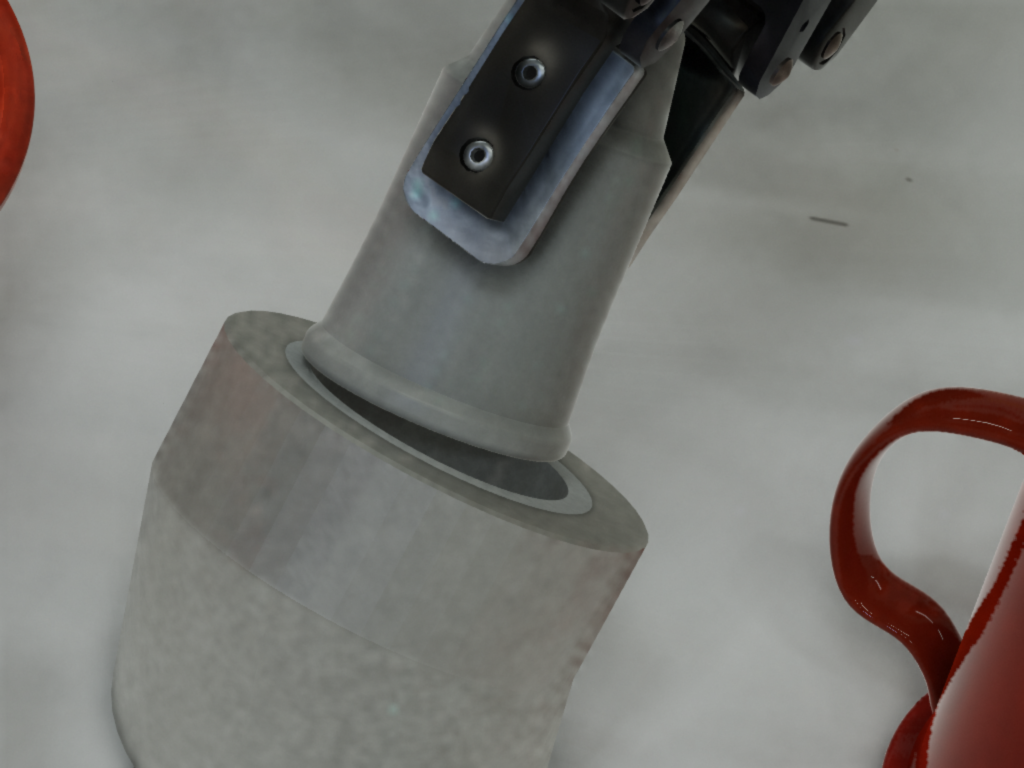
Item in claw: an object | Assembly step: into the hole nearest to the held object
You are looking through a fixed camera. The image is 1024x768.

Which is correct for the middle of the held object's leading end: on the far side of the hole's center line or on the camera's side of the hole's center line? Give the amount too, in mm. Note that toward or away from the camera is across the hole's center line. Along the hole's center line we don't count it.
0 mm
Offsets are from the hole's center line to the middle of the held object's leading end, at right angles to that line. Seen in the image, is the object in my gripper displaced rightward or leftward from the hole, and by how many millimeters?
Leftward, 3 mm
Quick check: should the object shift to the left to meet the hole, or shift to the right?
It should shift to the right.
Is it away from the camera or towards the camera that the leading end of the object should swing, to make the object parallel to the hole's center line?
Away
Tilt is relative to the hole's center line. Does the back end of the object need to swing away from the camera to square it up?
No
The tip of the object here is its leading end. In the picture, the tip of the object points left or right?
right
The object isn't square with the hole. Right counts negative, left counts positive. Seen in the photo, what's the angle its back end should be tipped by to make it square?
-5°
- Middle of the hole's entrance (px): (439, 426)
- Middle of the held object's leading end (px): (430, 405)
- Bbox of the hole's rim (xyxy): [309, 353, 567, 499]
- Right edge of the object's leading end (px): (563, 463)
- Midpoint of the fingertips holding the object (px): (505, 251)
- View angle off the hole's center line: 78°
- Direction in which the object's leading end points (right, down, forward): [-0.39, 0.91, 0.16]
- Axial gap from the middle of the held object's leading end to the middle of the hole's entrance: 2 mm
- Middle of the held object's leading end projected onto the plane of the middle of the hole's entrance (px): (424, 417)
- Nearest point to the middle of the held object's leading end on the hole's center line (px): (446, 414)
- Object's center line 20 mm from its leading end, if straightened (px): (489, 295)
